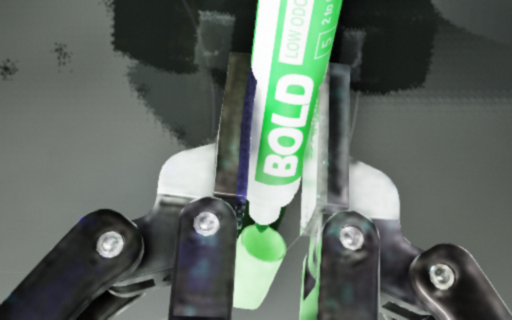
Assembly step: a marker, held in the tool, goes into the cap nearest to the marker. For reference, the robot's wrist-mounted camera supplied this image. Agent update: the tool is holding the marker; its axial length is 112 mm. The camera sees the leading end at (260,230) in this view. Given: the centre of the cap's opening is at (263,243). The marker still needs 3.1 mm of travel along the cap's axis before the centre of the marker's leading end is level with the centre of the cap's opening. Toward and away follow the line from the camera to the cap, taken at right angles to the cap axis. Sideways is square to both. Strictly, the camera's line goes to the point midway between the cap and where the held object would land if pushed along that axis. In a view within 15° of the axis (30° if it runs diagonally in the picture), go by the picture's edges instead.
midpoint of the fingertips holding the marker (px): (284,81)
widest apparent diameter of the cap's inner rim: 44 px
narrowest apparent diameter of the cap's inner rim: 31 px
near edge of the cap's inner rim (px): (256,257)
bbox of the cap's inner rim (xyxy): [242, 226, 284, 260]
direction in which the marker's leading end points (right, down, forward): [-0.10, 0.71, 0.69]
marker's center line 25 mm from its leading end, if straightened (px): (289,174)
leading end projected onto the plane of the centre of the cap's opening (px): (257,237)

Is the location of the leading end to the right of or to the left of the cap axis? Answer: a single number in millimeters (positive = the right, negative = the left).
-2.4

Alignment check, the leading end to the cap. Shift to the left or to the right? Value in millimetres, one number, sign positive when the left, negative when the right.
-2.4

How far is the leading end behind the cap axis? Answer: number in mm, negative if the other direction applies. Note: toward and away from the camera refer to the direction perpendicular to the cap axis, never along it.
1.1

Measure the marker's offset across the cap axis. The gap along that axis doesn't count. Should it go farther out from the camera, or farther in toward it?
Farther in toward the camera, 1.1 mm.

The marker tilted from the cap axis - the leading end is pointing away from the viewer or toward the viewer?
away

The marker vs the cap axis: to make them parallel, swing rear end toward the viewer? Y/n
no
